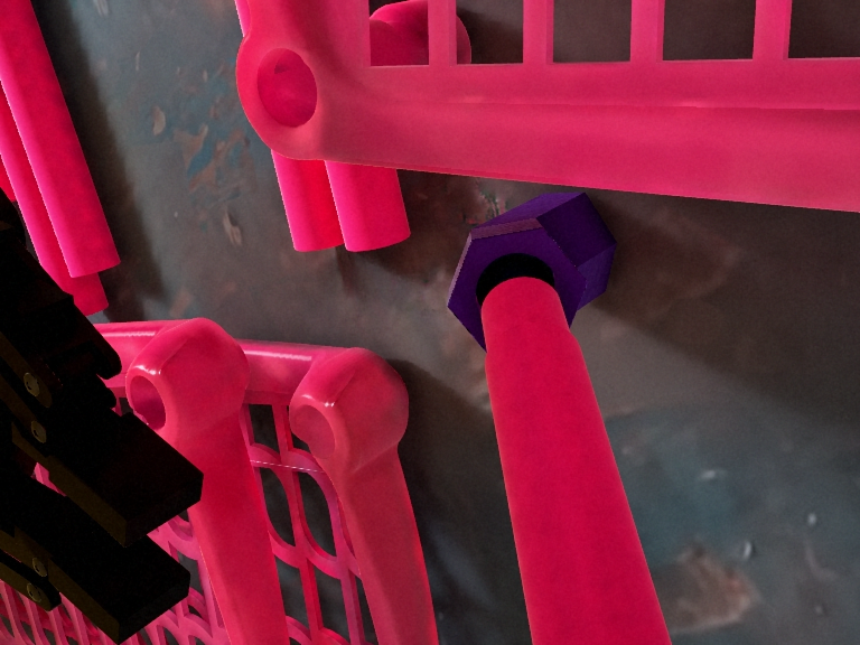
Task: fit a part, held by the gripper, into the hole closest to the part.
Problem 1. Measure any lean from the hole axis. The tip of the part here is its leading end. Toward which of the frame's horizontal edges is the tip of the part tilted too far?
Toward the top edge

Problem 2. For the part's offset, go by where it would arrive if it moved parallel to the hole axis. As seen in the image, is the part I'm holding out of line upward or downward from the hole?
downward

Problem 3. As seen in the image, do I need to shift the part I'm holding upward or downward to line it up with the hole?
upward

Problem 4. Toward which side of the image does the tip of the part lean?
Left

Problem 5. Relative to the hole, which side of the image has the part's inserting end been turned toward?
Left

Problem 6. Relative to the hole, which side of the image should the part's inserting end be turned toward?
Right
